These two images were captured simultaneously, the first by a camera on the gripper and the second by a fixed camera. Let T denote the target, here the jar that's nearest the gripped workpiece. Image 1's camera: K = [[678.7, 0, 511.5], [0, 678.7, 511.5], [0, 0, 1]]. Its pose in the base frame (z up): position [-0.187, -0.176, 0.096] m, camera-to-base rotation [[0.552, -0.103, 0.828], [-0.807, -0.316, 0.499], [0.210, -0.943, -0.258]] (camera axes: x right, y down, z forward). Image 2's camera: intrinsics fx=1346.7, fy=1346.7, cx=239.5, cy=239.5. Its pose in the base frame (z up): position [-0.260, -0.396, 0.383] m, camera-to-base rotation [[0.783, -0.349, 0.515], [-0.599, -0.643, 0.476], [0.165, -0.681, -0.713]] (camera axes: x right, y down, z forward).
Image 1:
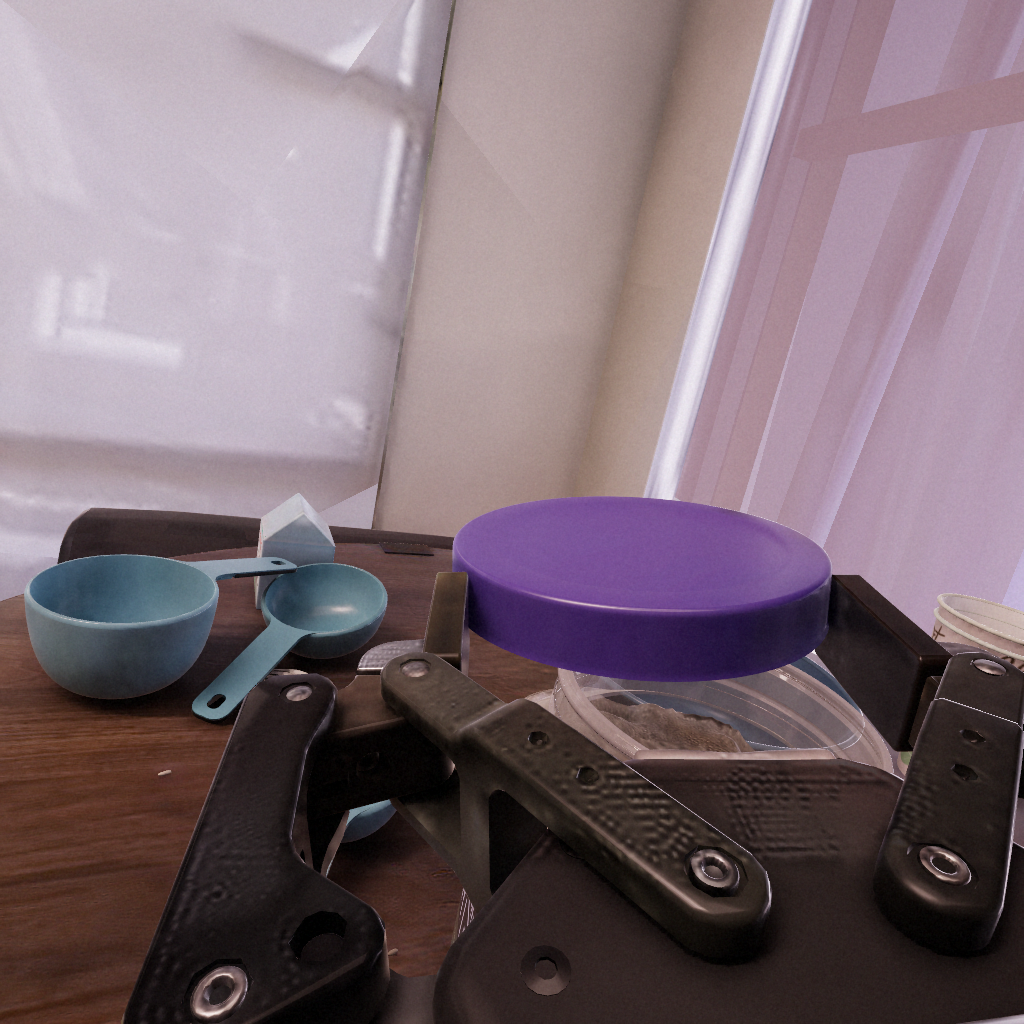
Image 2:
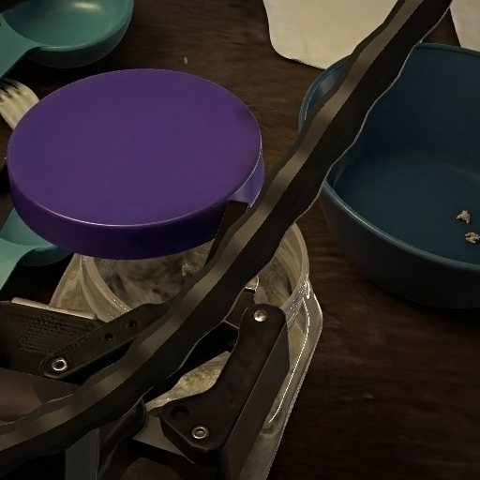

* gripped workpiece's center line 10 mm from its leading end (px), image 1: (633,555)
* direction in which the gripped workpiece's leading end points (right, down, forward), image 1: [-0.01, 0.97, 0.26]
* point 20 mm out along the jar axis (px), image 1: (743,626)
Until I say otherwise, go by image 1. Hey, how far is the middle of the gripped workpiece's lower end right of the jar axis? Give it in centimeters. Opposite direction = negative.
-2.94
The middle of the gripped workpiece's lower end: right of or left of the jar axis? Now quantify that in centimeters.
left, 2.94 cm
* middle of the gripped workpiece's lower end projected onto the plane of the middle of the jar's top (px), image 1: (611,663)
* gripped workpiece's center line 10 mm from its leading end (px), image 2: (135,151)
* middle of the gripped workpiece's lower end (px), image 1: (631,591)
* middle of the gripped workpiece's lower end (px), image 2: (137,172)
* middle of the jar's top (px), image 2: (198,247)
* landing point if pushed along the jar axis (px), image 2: (131,212)
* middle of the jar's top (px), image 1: (721,694)
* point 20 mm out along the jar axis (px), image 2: (206,210)
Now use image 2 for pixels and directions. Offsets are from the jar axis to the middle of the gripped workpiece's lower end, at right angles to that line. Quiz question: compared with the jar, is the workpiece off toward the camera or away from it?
Away from it
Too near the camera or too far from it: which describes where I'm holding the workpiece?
Too far from it.
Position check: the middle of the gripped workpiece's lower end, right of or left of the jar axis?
left
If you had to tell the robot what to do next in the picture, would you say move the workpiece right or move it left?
I'd say move it right.
